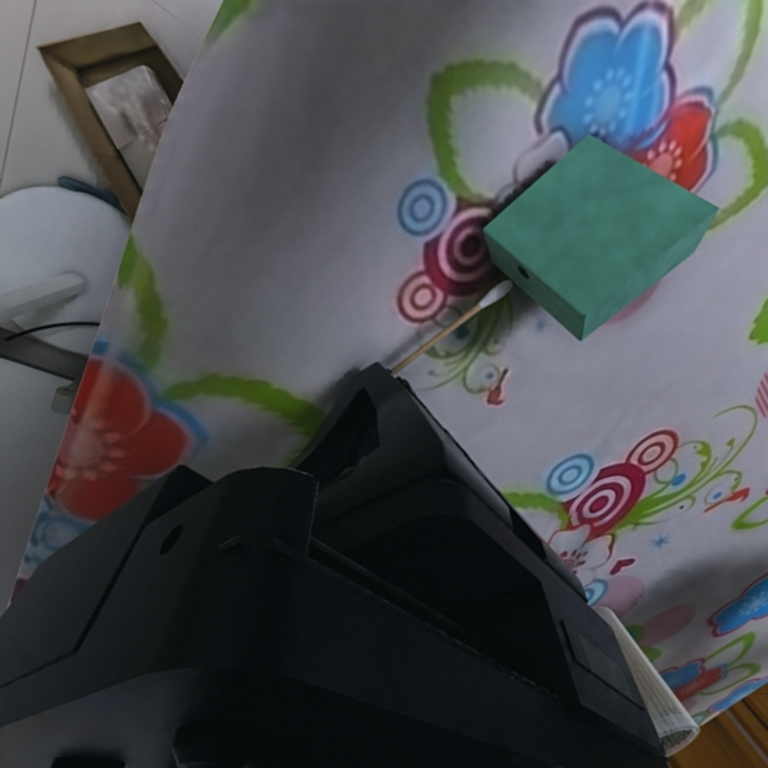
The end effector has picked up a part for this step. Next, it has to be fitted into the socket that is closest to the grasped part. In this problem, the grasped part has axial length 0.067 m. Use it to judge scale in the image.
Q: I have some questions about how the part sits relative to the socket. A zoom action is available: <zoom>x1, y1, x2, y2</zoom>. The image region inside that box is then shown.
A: <zoom>440, 230, 570, 360</zoom>
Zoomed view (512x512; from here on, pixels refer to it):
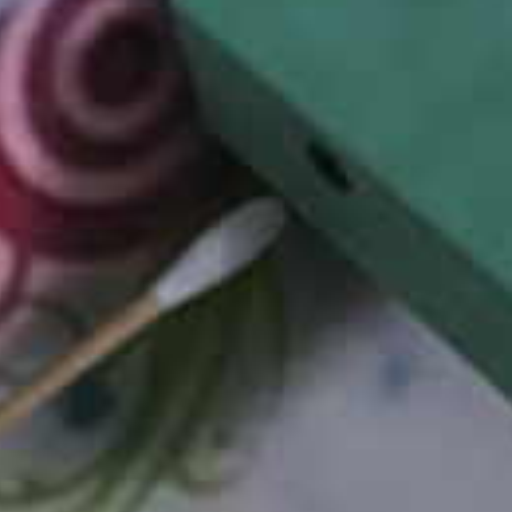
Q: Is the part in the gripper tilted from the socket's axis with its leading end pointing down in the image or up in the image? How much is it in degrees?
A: Down, 3°
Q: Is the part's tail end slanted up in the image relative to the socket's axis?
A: Yes
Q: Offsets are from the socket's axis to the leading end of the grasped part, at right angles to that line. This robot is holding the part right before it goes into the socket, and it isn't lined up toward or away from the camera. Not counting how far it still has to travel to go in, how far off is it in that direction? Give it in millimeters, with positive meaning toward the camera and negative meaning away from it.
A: -5.6 mm
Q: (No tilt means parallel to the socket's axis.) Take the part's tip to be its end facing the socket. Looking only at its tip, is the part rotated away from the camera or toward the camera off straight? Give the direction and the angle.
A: Toward the camera, 4°
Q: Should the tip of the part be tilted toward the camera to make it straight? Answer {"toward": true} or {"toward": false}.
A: {"toward": false}
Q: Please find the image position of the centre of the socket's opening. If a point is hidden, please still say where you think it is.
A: (327, 167)
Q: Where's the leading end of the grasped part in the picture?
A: (283, 204)
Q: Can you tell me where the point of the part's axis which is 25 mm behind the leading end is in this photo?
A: (29, 396)
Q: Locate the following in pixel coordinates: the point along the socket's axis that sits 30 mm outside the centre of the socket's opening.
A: (22, 426)
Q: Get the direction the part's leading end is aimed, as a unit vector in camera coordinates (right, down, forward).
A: [0.78, -0.58, -0.24]
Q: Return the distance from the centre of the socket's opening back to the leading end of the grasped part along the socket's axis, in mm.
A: 2.8 mm
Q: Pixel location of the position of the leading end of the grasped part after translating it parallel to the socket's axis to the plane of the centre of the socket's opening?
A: (311, 180)
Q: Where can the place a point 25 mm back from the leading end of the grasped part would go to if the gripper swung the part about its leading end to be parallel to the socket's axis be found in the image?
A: (40, 410)
